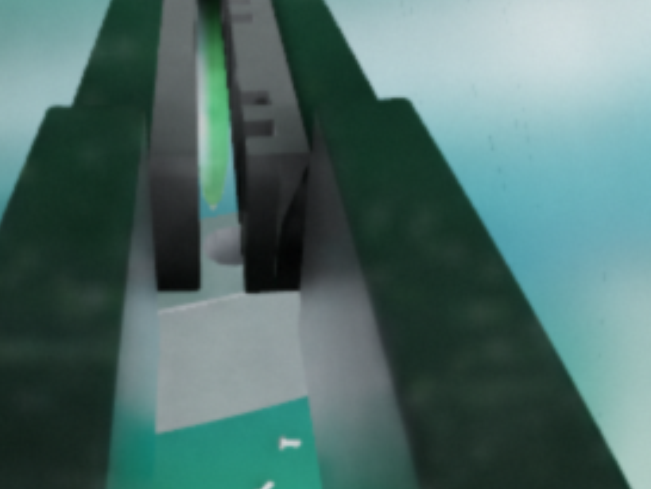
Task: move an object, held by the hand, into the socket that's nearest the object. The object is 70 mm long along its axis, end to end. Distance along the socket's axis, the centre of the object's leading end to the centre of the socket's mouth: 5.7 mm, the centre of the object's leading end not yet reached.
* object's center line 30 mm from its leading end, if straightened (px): (206, 31)
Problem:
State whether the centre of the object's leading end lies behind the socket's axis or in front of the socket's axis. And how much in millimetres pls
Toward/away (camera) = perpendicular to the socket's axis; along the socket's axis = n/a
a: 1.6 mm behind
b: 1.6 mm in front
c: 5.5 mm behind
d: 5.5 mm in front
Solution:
a
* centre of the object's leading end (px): (213, 211)
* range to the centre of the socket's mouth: 11.6 cm
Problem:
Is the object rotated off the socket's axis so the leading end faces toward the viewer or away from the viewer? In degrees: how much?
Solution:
0°
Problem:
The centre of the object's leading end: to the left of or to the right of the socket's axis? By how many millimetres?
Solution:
left, 3.0 mm
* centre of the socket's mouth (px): (233, 245)
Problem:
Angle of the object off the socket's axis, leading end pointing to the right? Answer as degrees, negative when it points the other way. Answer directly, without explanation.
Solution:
-1
